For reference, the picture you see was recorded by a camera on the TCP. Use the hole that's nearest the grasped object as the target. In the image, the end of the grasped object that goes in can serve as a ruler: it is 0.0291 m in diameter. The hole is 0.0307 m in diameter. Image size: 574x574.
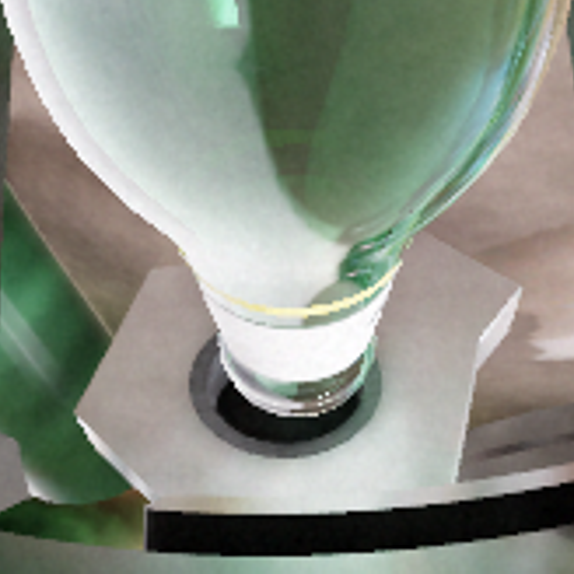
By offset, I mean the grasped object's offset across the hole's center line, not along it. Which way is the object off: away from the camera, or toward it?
away

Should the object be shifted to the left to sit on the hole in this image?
Yes

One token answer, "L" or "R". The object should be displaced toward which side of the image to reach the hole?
L
